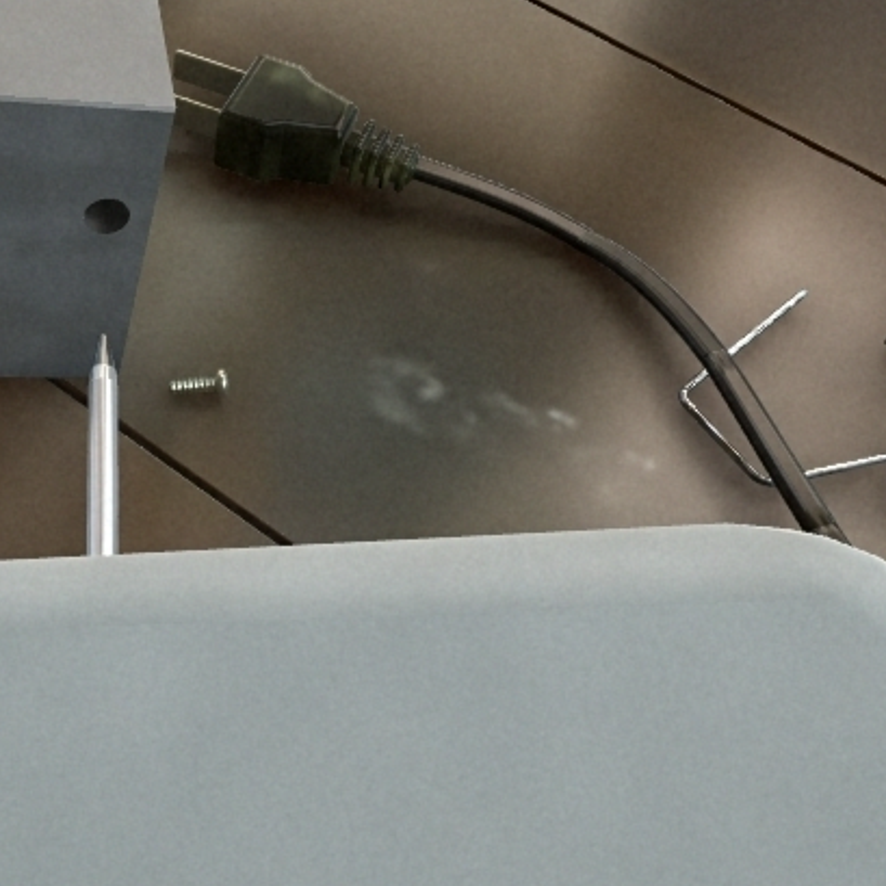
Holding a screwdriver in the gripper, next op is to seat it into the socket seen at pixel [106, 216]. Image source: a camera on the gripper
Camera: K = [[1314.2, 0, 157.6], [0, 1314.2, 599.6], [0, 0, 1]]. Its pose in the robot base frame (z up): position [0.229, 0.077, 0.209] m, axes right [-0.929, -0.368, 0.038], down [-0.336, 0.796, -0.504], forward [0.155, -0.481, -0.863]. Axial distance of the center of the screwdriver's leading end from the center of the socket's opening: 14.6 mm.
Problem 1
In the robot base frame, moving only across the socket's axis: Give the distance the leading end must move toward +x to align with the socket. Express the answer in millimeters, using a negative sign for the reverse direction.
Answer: -1.6
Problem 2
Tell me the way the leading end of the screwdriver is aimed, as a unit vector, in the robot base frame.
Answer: [0.39, -0.92, 0.02]
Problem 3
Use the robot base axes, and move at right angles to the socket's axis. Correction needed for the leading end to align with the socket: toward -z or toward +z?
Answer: +z
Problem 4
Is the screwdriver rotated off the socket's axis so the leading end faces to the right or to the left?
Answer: Right
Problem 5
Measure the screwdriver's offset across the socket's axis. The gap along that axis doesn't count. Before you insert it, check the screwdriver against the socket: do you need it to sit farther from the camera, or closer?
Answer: Closer
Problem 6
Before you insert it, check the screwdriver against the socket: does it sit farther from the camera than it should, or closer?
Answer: Farther
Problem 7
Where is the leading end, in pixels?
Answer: [103, 336]
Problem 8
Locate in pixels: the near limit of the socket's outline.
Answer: [104, 198]
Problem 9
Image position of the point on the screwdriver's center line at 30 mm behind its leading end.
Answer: [103, 504]
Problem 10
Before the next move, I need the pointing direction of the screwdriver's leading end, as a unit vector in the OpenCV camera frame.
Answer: [-0.02, -0.87, 0.49]
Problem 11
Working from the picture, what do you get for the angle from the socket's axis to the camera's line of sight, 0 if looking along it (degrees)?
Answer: 43.7 degrees
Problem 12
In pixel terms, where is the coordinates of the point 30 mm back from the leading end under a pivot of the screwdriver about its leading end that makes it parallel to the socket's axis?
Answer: [122, 501]
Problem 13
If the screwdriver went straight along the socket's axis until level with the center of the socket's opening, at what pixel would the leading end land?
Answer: [94, 264]
